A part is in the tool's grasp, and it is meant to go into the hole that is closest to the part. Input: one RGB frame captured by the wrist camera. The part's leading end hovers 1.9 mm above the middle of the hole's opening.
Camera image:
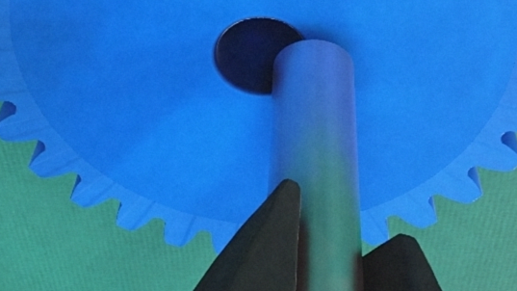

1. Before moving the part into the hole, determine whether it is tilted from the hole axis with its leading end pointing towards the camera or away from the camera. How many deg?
towards, 9.5 degrees

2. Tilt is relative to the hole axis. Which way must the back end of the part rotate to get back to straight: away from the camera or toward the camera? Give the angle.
Toward the camera, 9.5°

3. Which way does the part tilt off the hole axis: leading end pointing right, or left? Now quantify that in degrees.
right, 0.3 degrees

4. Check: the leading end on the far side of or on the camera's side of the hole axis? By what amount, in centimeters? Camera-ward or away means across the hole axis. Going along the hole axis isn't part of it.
0.00 cm

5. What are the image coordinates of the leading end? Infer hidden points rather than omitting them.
[313, 66]

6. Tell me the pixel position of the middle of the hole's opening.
[261, 57]

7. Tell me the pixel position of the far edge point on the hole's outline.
[261, 93]

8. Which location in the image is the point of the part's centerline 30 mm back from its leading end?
[313, 239]

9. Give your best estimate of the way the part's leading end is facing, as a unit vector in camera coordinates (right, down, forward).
[0.05, -0.76, 0.65]

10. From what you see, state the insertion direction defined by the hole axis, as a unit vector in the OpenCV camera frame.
[0.04, -0.64, 0.77]

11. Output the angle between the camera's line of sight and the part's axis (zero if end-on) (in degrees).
46.8 degrees

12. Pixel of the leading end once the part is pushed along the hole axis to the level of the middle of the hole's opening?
[313, 58]

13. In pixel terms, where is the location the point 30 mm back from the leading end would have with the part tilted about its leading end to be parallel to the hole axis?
[316, 216]
